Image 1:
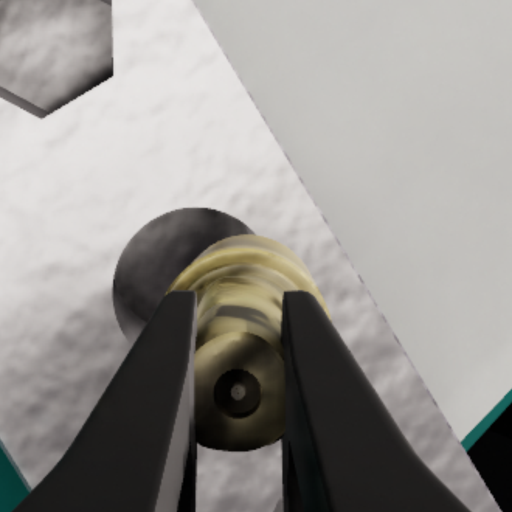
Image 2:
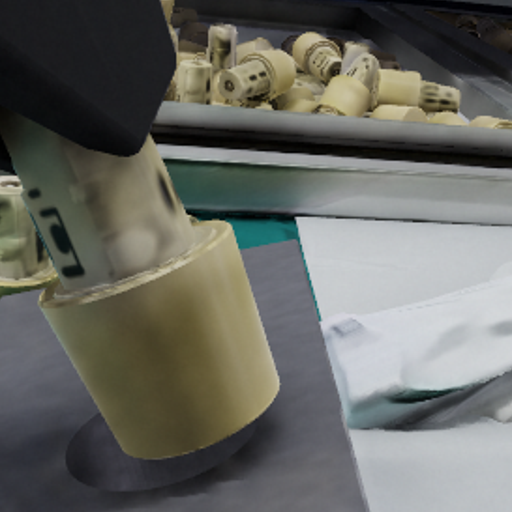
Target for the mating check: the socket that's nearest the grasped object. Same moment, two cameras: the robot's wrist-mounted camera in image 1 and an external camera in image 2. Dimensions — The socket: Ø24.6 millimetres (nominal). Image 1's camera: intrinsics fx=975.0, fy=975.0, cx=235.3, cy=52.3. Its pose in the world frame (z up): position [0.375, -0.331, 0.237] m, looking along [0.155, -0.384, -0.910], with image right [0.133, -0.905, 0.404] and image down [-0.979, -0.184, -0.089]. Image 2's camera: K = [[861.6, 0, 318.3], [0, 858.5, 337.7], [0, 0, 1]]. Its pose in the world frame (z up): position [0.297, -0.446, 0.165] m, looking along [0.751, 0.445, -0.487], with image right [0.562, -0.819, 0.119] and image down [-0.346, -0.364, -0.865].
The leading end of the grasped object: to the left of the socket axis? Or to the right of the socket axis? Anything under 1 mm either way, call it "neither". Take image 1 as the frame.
Right
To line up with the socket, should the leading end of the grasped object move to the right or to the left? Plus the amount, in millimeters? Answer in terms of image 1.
7 mm left
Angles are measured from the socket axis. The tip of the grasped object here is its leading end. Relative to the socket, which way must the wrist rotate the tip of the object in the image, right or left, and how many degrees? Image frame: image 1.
Left, 10 degrees
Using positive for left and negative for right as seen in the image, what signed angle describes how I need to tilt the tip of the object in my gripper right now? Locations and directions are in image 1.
10°
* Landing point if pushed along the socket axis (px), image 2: (209, 442)
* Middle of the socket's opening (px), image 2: (163, 430)
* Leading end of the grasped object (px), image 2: (201, 412)
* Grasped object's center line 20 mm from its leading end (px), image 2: (132, 255)
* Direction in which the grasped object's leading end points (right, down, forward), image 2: [0.32, 0.88, 0.34]
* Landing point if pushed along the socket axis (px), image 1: (245, 297)
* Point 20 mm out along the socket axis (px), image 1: (209, 324)
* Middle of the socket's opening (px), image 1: (195, 290)
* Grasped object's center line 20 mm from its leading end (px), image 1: (243, 340)
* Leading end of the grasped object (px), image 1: (249, 303)
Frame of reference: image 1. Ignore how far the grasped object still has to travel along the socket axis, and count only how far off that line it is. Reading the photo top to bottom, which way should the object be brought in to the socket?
Toward the top
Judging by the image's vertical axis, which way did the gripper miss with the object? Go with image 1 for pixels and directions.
Down
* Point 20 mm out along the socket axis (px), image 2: (120, 282)
